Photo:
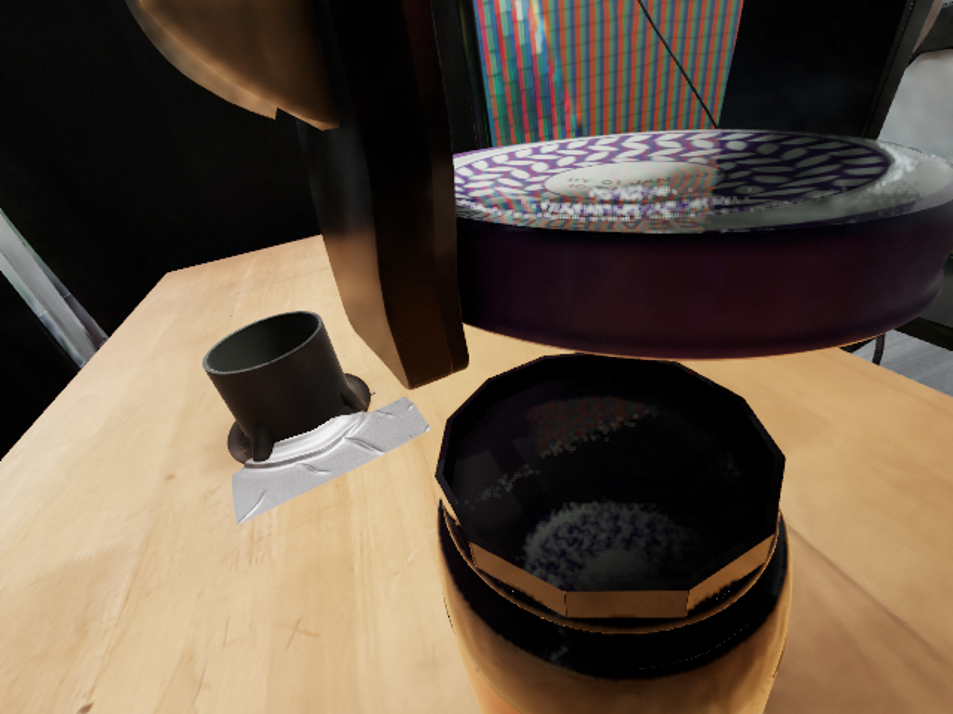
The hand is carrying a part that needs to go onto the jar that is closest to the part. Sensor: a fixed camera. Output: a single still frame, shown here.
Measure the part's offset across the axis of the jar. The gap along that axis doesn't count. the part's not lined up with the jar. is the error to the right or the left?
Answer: to the right
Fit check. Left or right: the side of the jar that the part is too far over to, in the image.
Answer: Right
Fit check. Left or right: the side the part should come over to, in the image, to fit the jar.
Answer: Left
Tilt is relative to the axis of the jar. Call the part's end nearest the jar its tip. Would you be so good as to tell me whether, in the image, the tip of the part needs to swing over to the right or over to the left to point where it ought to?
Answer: It needs to swing 6° over to the right.
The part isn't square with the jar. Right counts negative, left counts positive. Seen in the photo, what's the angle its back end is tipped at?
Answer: -6°
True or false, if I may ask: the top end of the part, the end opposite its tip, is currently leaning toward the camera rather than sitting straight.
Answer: False
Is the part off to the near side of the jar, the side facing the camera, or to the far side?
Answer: far
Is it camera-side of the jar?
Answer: No.
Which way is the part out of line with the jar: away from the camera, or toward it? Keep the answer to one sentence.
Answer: It is out of line away from the camera.
